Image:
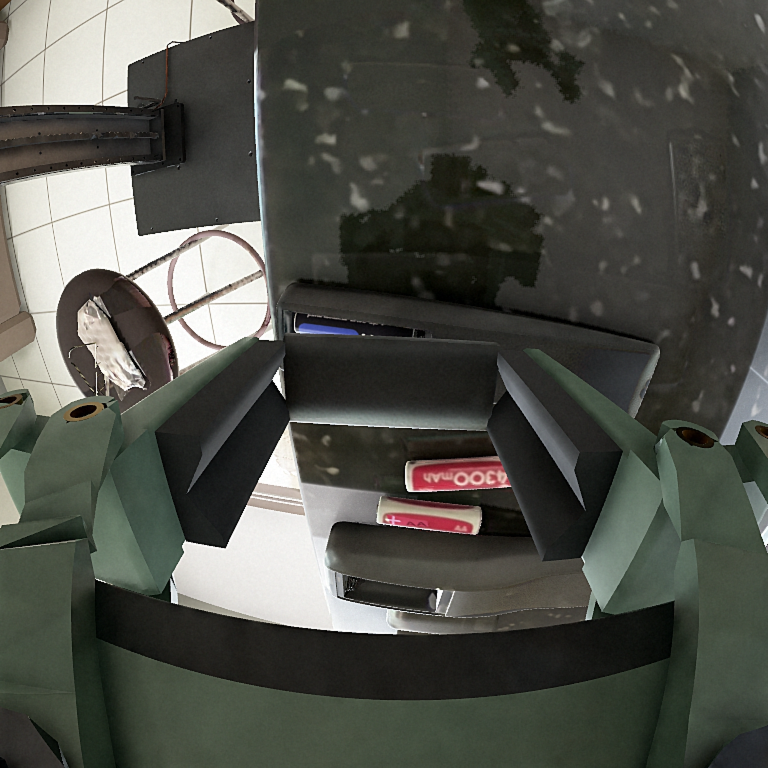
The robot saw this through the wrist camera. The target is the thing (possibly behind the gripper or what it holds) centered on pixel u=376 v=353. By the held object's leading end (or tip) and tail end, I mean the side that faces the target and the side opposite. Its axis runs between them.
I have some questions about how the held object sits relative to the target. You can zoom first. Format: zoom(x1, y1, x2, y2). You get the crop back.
zoom(270, 100, 690, 520)
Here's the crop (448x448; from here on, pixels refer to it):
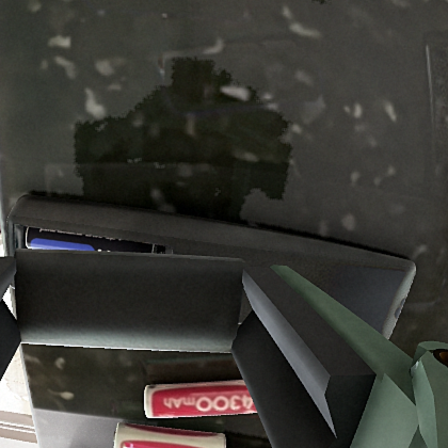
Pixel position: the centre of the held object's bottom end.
[128, 301]
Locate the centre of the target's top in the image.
[113, 269]
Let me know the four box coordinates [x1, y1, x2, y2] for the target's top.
[5, 215, 237, 324]
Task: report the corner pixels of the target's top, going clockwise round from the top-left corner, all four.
[5, 215], [237, 247], [218, 324], [7, 290]
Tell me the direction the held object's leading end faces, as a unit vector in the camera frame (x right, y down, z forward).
[0.03, -0.37, 0.93]
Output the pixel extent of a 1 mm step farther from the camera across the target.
2.7
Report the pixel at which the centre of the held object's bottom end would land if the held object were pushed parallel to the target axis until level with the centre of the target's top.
[144, 245]
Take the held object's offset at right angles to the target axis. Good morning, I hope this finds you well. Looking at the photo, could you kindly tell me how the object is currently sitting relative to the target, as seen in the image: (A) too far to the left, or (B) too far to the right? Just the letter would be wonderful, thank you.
B
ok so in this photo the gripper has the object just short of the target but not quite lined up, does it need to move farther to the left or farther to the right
farther to the left
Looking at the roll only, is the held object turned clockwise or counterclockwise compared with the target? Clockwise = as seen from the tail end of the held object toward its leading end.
Counterclockwise
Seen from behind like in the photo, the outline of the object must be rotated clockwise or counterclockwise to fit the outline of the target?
clockwise
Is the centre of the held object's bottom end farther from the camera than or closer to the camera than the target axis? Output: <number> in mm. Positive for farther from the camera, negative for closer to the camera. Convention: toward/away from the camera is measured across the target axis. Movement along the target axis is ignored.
-12
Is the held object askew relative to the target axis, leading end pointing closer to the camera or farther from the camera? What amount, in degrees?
10 degrees farther
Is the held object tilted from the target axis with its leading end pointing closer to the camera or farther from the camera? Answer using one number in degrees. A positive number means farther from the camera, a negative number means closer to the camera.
+10
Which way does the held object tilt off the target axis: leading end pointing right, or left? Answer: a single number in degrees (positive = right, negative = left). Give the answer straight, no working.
-4
